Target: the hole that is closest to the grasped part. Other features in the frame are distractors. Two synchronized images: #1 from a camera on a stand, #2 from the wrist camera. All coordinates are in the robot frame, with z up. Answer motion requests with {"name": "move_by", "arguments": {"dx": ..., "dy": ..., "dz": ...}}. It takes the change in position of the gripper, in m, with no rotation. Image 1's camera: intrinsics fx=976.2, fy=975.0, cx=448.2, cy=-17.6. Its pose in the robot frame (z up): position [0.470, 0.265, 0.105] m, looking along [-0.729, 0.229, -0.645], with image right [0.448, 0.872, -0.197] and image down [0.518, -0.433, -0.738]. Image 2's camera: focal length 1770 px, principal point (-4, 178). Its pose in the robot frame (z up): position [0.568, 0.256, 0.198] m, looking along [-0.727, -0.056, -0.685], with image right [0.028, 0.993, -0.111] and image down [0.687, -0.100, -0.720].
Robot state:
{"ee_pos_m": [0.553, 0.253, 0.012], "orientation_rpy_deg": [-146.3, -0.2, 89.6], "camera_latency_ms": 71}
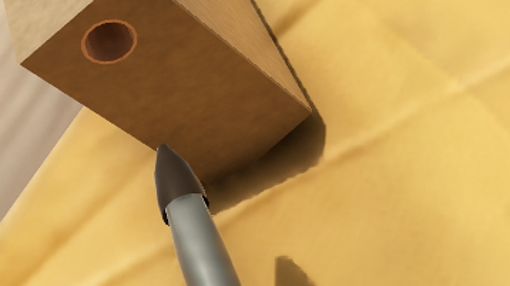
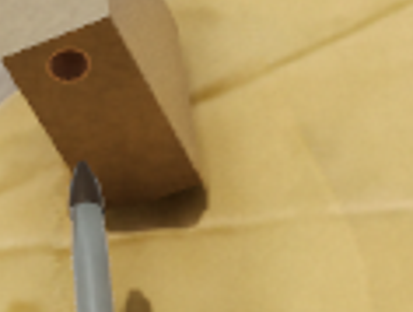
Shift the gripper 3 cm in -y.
{"name": "move_by", "arguments": {"dx": 0.000, "dy": -0.030, "dz": 0.000}}
